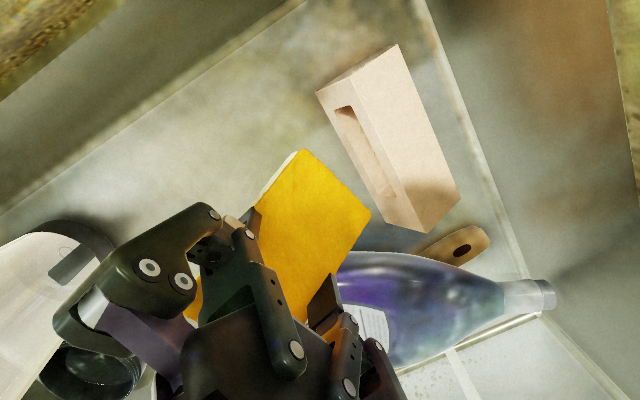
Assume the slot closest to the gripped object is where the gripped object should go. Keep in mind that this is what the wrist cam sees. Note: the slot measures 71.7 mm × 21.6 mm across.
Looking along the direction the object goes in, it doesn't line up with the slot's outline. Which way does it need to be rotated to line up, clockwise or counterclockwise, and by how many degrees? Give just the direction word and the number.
clockwise 5

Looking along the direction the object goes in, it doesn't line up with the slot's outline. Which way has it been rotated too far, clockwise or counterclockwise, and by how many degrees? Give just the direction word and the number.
counterclockwise 5

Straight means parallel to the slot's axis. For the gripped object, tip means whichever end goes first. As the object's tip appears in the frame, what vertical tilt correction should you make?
Tip tilted down

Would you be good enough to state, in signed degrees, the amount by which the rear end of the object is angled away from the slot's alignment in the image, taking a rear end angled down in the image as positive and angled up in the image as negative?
+14°

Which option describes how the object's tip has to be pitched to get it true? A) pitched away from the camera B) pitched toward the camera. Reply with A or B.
B

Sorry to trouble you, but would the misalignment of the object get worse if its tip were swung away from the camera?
Yes

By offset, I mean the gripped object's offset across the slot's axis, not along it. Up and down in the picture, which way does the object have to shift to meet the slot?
Up

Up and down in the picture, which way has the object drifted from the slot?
Down

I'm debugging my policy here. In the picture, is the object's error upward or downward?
Downward

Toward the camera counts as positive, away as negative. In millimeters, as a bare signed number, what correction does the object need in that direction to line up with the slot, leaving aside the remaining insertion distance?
11.2

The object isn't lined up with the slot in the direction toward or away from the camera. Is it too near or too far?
Too far
